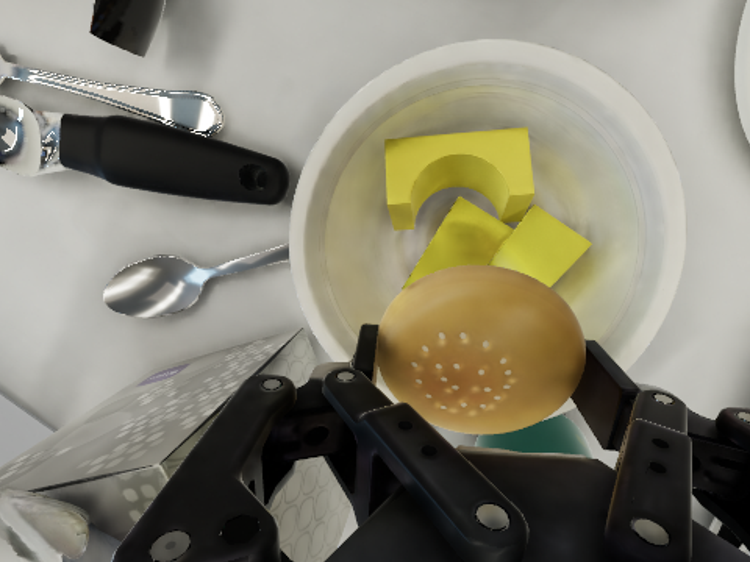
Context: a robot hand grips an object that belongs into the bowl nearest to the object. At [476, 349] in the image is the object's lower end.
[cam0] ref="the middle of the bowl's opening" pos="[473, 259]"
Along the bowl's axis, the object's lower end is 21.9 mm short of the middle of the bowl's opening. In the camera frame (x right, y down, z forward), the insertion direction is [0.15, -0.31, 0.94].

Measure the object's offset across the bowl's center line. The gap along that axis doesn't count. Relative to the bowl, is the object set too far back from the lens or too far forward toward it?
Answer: Too far back from the lens, 29.7 mm.

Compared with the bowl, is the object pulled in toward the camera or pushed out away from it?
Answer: Pushed out

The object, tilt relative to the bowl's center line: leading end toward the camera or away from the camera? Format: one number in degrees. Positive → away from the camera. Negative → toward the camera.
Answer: -20

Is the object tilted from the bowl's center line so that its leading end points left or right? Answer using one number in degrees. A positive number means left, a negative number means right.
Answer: -2

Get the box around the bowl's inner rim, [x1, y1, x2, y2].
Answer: [305, 65, 664, 413]

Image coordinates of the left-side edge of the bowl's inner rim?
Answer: [307, 272]

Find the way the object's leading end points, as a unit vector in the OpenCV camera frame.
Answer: [0.14, -0.61, 0.78]

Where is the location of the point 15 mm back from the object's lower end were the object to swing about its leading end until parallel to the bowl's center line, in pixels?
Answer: [477, 367]

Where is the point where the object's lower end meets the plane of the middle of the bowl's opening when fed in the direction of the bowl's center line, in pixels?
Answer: [475, 329]
